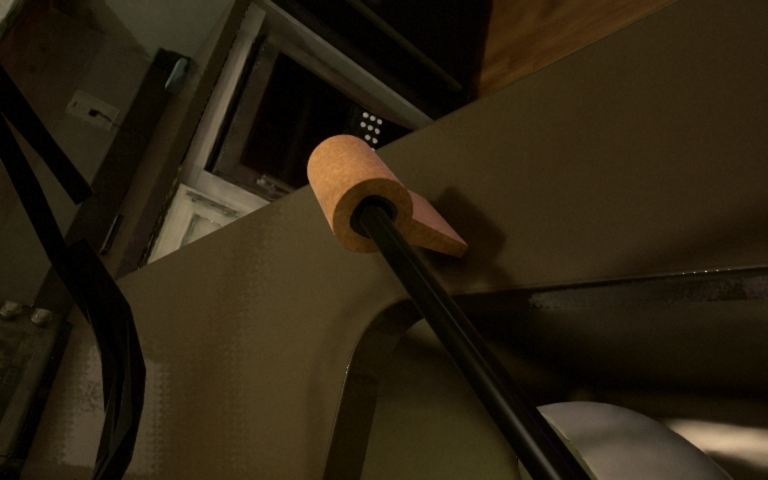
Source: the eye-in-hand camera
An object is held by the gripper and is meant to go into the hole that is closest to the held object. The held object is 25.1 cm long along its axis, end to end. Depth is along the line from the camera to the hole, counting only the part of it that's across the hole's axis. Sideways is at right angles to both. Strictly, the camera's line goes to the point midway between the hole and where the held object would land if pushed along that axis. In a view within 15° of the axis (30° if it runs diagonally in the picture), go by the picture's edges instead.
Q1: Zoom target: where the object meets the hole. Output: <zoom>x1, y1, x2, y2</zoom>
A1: <zoom>310, 160, 410, 260</zoom>
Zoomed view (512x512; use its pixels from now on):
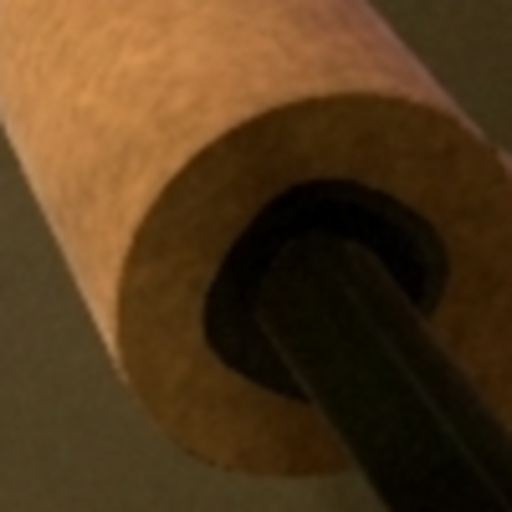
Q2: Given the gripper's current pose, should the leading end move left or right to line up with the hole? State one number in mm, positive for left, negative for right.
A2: -0.4
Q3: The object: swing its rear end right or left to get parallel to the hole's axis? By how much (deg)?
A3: 2 degrees left
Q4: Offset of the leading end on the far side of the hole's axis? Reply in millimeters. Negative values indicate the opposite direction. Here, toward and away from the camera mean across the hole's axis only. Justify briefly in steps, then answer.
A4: Leading end at (312, 281), hole at (327, 293)
Gap along the axis ≈ 3.4 mm
Pushed straight in, it lands at (296, 257)
Its miss has a component of 46.9 px to the near side
Scale that way ≈ 13.06 px/mm
Offset = 46.9 / 13.06 = 3.6 mm
Answer: -3.6
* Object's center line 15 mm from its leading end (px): (399, 402)
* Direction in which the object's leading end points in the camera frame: [-0.36, -0.51, 0.78]
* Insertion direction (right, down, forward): [-0.32, -0.50, 0.81]
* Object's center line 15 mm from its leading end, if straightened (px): (388, 399)
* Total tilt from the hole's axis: 3 degrees
